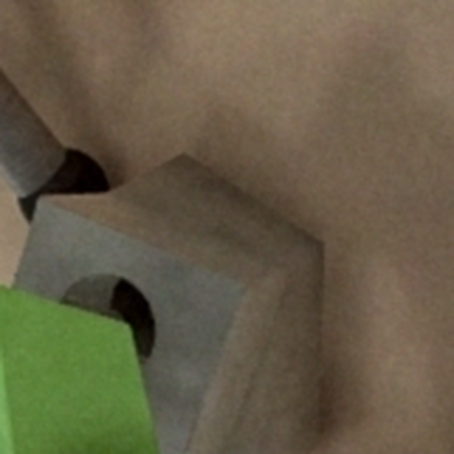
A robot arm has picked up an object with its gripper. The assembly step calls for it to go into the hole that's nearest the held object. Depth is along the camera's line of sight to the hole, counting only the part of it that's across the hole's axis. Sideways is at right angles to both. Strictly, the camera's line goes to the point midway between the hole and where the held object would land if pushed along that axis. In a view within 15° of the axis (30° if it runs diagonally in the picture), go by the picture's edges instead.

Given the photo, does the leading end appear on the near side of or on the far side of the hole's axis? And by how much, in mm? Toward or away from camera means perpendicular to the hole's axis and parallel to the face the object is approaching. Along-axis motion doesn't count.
near side, 2.8 mm
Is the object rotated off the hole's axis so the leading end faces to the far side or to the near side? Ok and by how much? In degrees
near side, 9 degrees
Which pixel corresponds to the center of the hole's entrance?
(104, 327)
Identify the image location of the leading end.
(114, 324)
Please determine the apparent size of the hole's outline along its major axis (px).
111 px
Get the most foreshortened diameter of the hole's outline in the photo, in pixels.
99 px
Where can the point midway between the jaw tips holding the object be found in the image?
(6, 365)
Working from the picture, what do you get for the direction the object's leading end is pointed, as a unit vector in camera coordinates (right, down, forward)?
[0.60, -0.02, 0.80]
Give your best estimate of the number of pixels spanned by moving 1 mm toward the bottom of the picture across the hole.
6.2
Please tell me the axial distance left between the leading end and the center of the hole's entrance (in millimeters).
1.8 mm
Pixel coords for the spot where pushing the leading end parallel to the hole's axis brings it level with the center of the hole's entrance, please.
(119, 322)
